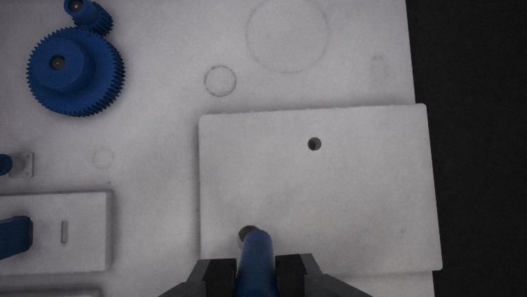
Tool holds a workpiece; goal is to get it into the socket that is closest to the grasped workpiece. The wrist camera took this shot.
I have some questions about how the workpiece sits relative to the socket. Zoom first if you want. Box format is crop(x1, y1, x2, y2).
crop(180, 167, 310, 297)
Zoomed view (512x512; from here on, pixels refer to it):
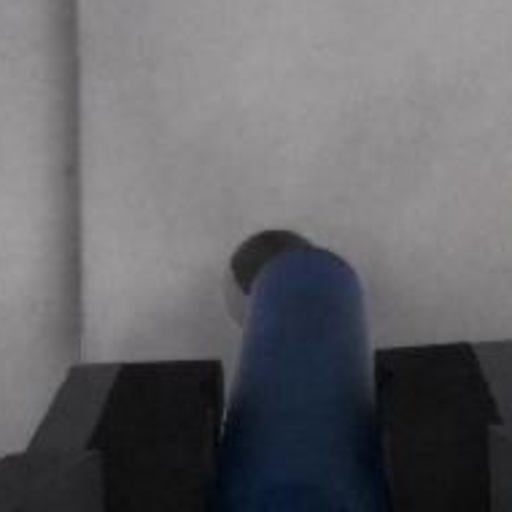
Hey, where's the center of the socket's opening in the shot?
[275, 284]
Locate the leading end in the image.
[307, 302]
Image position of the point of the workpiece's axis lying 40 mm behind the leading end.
[300, 493]
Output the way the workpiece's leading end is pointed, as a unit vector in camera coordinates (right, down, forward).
[-0.01, 0.01, 1.00]
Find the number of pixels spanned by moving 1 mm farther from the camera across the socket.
6.4
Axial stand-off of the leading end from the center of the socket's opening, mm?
19 mm
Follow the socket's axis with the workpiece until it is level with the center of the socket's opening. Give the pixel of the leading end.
[310, 260]
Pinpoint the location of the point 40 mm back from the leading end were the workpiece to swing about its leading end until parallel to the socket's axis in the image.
[295, 462]
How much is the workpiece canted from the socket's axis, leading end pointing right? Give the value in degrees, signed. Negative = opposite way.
-1
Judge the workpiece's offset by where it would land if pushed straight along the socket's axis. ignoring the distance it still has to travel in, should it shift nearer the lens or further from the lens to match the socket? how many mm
further from the lens, 5 mm
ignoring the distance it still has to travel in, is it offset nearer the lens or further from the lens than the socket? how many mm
nearer the lens, 5 mm
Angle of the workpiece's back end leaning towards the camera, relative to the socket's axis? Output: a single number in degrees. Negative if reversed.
-4
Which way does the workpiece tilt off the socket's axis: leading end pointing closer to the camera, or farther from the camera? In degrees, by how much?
Closer, 4°
